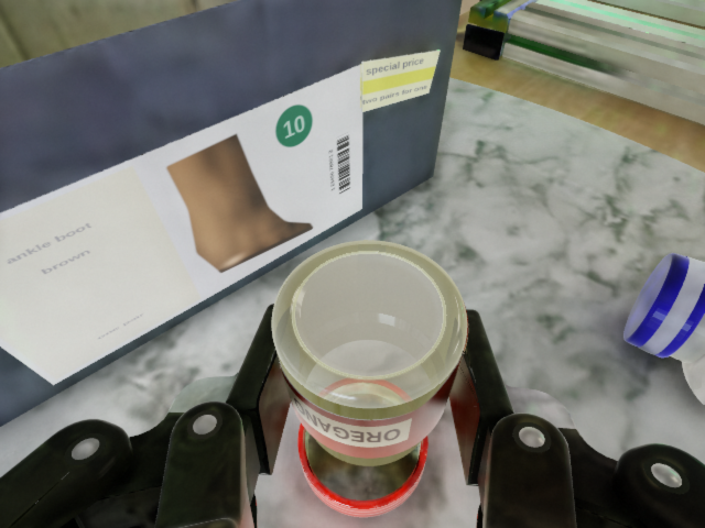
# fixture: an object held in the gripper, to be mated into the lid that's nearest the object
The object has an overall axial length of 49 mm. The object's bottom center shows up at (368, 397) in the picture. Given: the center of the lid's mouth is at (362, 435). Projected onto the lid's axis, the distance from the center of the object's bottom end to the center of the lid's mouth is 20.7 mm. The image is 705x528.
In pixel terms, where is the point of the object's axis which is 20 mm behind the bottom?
(368, 366)
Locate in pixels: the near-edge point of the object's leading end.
(368, 466)
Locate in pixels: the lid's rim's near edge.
(362, 502)
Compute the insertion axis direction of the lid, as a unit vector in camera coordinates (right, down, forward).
[0.02, 0.64, 0.77]
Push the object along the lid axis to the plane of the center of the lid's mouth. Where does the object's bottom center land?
(367, 421)
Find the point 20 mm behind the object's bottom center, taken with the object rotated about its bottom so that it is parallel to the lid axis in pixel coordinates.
(368, 367)
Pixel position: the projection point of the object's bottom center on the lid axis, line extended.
(362, 411)
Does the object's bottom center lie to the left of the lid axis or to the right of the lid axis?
Right
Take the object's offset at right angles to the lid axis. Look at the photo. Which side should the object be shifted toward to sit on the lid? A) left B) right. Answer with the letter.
A
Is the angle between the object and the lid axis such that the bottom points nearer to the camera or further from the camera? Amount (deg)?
0.3° nearer
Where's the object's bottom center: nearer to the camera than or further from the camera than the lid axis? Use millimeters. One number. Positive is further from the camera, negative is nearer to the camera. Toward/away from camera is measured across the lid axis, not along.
4.7
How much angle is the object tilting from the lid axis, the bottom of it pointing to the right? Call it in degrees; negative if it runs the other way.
0.3
